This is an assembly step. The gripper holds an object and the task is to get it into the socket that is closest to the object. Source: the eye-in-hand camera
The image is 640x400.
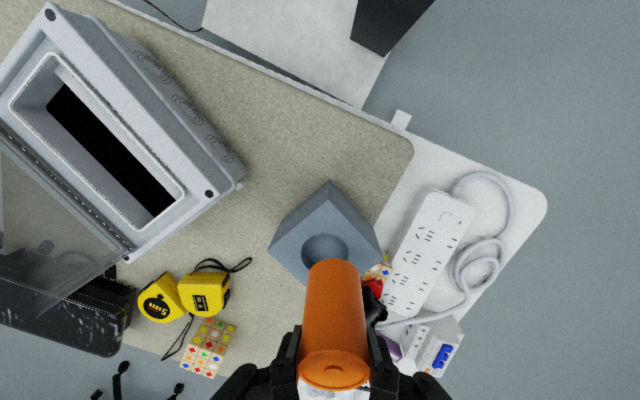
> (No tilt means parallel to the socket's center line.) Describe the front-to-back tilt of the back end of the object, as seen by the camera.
Leaning away from the camera
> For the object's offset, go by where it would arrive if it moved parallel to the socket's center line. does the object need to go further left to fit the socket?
yes
